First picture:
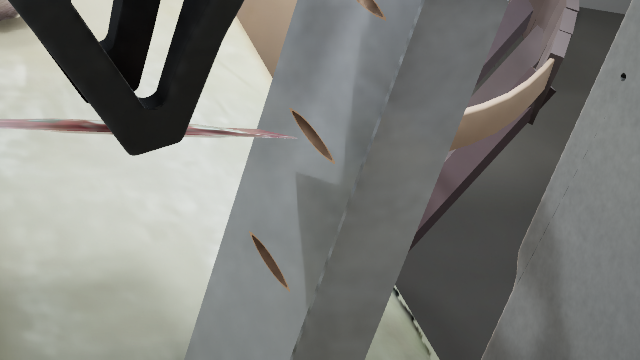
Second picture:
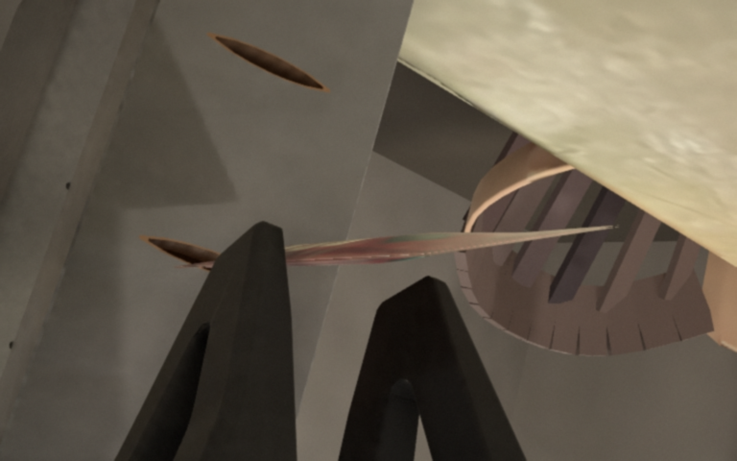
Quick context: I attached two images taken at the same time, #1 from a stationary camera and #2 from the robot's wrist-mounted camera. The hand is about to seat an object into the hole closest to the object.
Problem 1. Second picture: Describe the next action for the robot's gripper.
It's lined up and straight, so push it straight in.
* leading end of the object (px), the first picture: (278, 133)
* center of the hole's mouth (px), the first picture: (311, 135)
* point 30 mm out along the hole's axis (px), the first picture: (216, 132)
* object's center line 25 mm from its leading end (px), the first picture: (197, 130)
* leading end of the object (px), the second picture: (228, 259)
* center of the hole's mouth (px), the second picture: (209, 260)
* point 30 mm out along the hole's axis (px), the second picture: (267, 254)
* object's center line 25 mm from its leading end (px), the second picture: (281, 255)
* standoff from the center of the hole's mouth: 10.7 mm
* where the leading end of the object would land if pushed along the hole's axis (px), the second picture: (209, 261)
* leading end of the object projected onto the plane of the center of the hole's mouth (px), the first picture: (311, 134)
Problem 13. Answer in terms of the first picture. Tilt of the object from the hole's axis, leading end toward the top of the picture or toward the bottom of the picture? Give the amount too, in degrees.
0.6° down
